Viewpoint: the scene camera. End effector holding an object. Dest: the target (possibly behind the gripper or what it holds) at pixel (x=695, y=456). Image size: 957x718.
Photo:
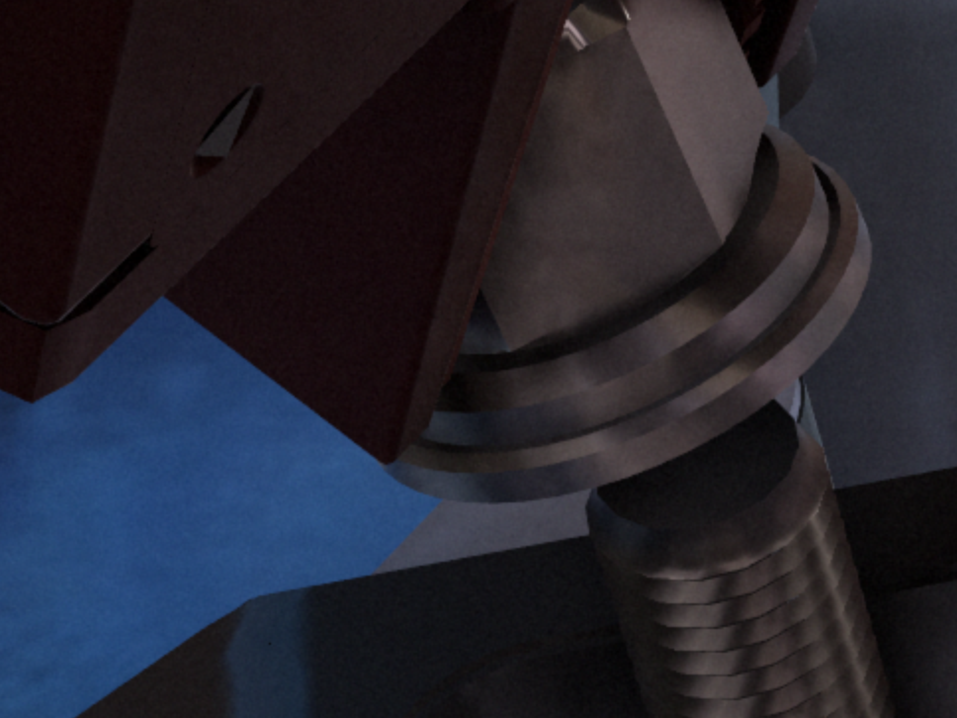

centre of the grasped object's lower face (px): (616, 333)
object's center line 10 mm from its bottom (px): (552, 195)
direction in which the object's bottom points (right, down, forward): [0.33, 0.75, 0.58]
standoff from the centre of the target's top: 8.8 mm
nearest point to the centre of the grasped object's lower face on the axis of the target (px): (662, 347)
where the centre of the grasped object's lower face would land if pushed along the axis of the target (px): (649, 442)
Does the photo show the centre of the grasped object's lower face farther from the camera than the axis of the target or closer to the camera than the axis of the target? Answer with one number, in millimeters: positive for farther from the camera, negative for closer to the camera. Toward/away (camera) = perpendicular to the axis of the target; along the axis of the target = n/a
2.4
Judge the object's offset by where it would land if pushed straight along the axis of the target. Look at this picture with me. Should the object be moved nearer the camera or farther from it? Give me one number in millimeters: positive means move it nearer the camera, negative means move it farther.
+2.4 mm
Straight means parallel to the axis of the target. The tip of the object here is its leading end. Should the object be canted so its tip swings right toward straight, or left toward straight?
Left
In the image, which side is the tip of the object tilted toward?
Right
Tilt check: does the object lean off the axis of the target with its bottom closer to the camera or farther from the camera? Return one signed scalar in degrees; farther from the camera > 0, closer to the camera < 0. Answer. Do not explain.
-10
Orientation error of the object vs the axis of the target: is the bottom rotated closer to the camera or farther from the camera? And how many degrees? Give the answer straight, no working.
10 degrees closer
